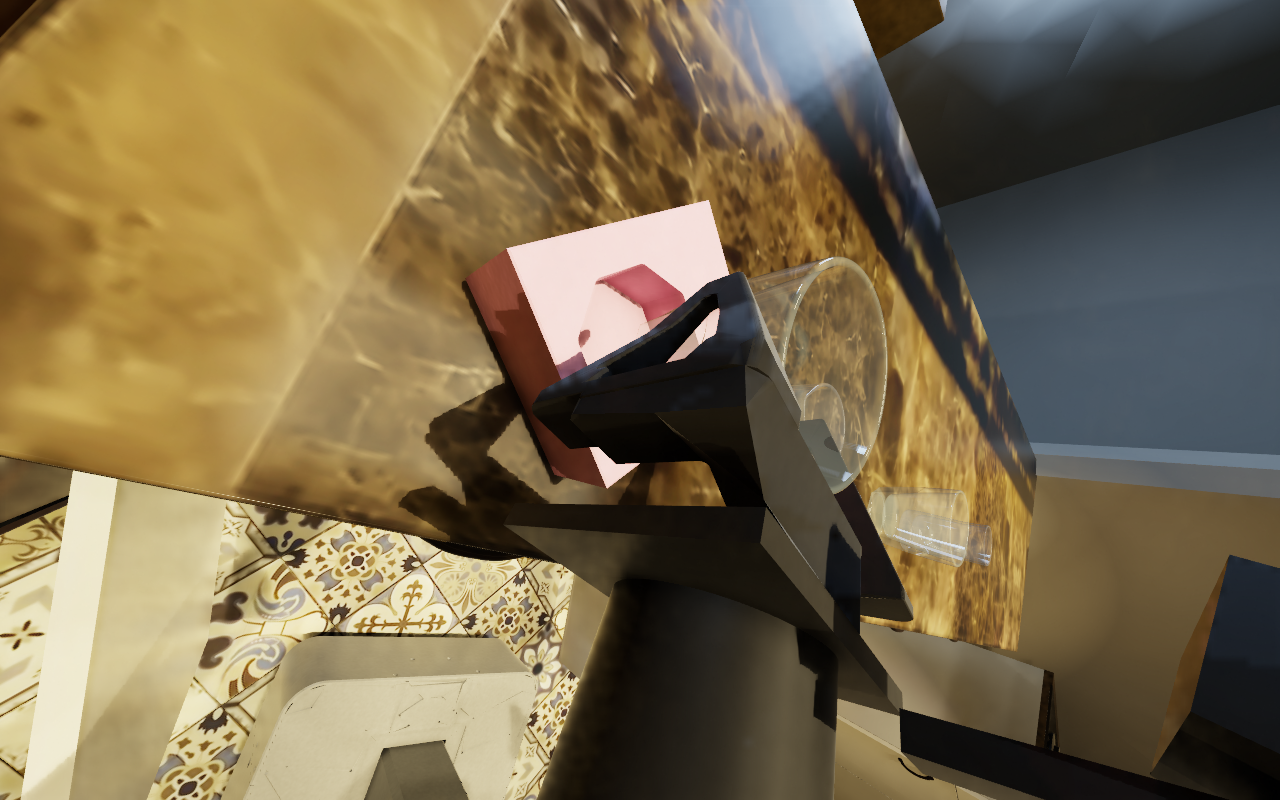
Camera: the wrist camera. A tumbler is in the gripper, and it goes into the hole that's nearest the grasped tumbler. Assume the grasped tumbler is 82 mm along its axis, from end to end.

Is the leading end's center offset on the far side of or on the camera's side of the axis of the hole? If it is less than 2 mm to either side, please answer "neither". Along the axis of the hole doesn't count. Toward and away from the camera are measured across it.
far side

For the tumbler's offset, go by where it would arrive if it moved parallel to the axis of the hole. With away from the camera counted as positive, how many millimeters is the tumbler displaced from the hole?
12.3 mm
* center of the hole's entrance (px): (646, 344)
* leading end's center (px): (672, 374)
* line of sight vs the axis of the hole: 42°
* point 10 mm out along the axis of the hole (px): (661, 341)
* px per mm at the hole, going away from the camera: 1.6
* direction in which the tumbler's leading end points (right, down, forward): [-0.65, -0.07, 0.76]
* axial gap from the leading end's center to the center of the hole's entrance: 2.8 mm
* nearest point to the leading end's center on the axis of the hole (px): (650, 343)
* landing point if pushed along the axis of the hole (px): (668, 374)
